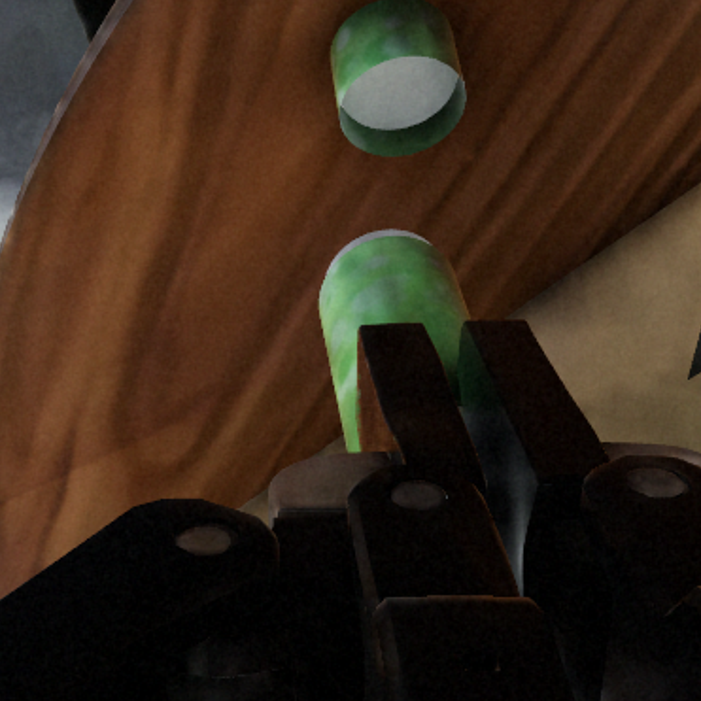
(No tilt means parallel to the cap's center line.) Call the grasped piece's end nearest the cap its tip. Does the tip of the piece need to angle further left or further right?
Further right

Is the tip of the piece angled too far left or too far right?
Too far left

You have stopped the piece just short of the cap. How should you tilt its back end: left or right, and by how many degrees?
Left, 4°

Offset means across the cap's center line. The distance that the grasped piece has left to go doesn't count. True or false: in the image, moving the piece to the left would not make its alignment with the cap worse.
False

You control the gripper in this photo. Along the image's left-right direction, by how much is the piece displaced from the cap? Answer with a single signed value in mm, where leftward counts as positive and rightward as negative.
+7 mm

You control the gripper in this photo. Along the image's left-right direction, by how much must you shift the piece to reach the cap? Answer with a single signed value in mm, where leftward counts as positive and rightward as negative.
-7 mm

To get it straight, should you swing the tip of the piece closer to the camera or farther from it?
closer

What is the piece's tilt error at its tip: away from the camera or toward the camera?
The tip is off by 18° away from the camera.

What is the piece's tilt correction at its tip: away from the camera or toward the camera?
The tip needs 18° toward the camera.
